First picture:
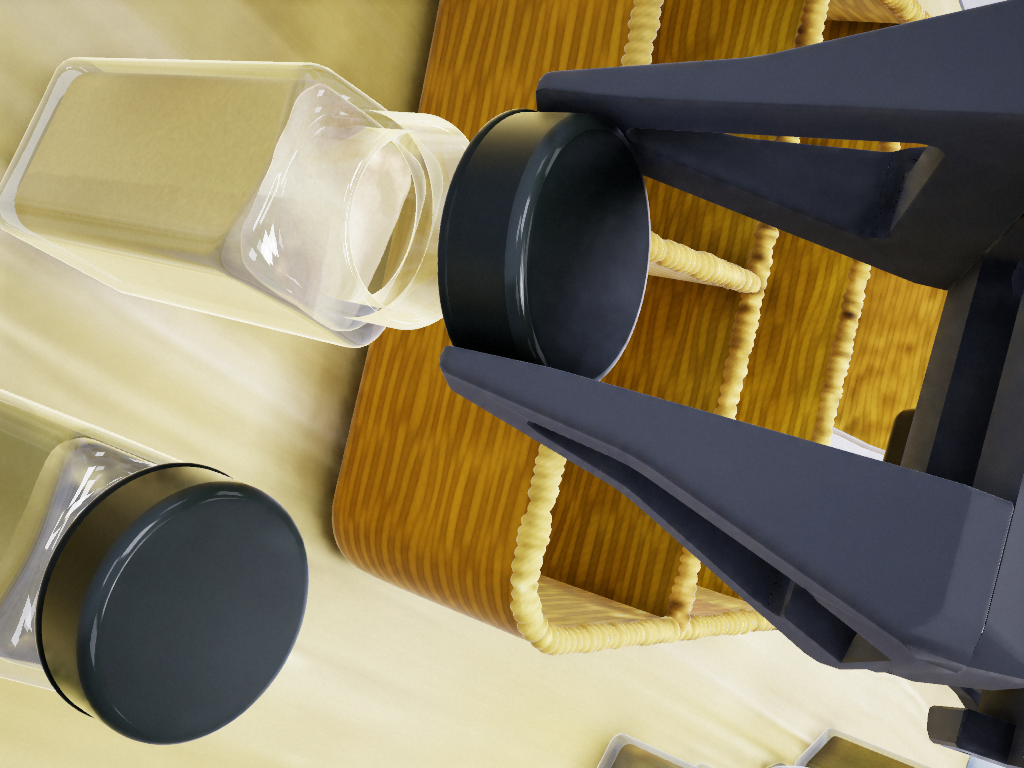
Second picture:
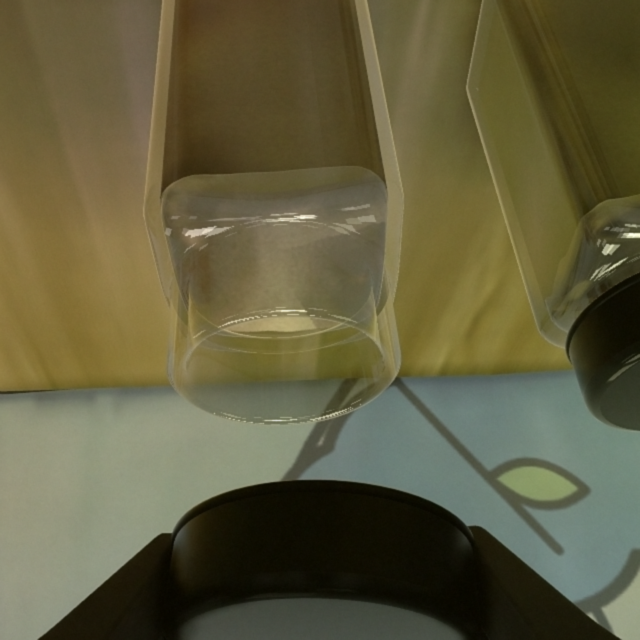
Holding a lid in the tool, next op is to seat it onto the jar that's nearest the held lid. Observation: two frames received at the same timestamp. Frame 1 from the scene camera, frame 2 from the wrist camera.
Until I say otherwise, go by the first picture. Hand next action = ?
Tilt the lid's tail end 3° down in the image and 8° closer to the camera, pivoting on its leading end. Move the lid 1.9 mm up in the image and 5.4 mm farther from the camera. Then slide it straight on.
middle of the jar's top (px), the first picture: (421, 224)
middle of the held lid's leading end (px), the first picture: (516, 250)
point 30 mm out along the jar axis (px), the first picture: (555, 244)
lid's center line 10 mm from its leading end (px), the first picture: (572, 255)
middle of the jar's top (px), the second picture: (286, 377)
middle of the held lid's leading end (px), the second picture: (323, 550)
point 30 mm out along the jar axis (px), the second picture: (298, 566)
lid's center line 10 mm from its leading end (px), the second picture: (321, 621)
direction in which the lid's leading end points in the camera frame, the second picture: [0.03, -0.76, 0.65]
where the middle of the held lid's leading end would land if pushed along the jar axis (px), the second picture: (310, 388)
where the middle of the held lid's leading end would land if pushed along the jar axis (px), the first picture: (398, 232)

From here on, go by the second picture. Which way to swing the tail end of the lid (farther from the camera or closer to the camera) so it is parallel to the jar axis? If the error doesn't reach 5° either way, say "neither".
farther

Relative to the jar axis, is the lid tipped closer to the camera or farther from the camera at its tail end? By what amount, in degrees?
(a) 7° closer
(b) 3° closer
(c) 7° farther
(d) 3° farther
a
